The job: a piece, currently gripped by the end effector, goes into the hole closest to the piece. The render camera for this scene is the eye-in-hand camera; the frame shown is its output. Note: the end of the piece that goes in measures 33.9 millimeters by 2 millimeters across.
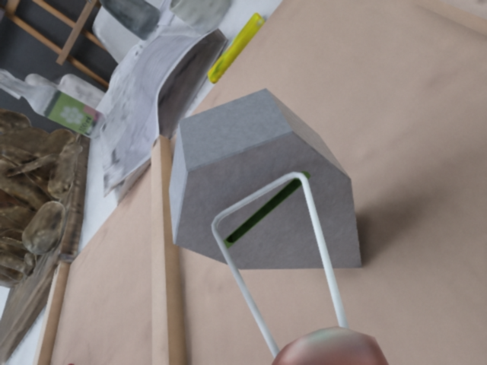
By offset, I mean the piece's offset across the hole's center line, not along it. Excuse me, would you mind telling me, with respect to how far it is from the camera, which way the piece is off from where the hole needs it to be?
Too near the camera
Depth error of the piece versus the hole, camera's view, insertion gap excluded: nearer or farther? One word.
nearer
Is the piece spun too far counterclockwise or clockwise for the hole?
Clockwise
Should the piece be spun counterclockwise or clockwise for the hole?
Counterclockwise
